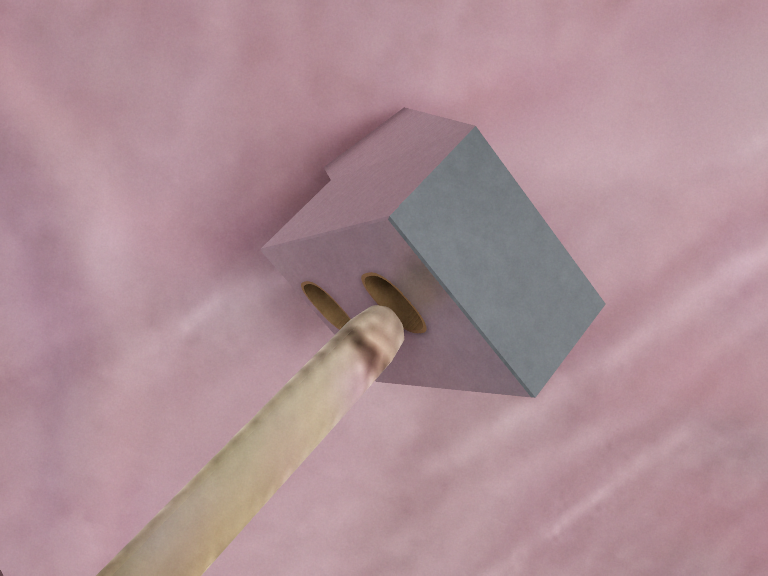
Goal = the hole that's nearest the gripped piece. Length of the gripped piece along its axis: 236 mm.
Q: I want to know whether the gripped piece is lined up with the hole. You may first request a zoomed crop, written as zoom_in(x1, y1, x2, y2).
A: zoom_in(220, 270, 470, 520)
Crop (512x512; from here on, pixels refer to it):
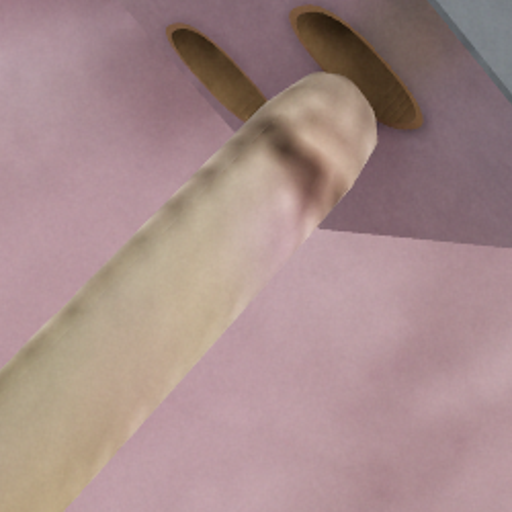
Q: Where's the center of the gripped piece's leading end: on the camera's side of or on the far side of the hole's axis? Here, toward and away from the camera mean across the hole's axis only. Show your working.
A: Leading end at (350, 101), hole at (355, 68)
Gap along the axis ≈ 2.4 mm
Pushed straight in, it lands at (361, 87)
Its miss has a component of 10.2 px away from the camera
Scale that way ≈ 3.06 px/mm
Offset = 10.2 / 3.06 = 3.3 mm
Final answer: Far side
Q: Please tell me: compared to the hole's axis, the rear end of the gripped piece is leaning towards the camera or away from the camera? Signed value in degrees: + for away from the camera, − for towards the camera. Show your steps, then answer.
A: If it were straight, the gripped piece would be seen about 68° from end-on
It's seen about 54° from end-on
Its rear end leans 68 - 54 = 14° towards the camera, so its leading end points away from the camera
Final answer: -14
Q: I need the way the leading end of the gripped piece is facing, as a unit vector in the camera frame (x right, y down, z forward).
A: [0.56, -0.57, 0.61]
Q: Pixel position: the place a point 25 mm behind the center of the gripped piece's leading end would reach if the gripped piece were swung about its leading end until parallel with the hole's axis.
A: (220, 246)
